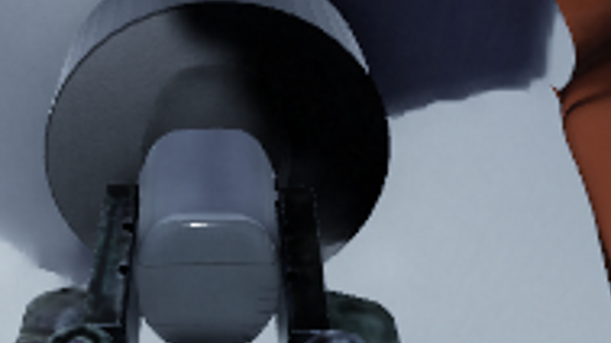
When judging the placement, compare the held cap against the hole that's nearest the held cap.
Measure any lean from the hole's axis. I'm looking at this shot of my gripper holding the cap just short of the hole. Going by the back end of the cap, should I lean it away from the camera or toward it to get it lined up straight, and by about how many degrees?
Toward the camera, 17°

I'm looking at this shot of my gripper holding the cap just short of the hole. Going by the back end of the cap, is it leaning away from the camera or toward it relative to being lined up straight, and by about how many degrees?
Away from the camera, 17°

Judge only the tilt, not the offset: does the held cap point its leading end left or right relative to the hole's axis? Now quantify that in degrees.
Right, 2°

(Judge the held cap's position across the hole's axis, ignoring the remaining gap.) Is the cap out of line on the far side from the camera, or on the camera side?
On the far side from the camera, 4 mm.

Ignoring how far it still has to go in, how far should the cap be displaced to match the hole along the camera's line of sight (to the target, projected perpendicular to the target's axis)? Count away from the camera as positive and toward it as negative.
-4 mm

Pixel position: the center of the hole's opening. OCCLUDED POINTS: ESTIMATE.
(215, 164)

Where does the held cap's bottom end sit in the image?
(206, 203)

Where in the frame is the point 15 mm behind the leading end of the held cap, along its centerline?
(207, 262)

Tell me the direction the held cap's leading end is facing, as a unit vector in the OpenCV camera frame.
[0.05, -0.71, 0.70]

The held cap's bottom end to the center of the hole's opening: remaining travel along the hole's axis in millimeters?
10 mm

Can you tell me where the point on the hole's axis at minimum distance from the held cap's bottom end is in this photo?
(216, 188)

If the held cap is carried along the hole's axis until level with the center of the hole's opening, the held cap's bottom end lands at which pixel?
(205, 178)

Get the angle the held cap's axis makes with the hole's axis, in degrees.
17°
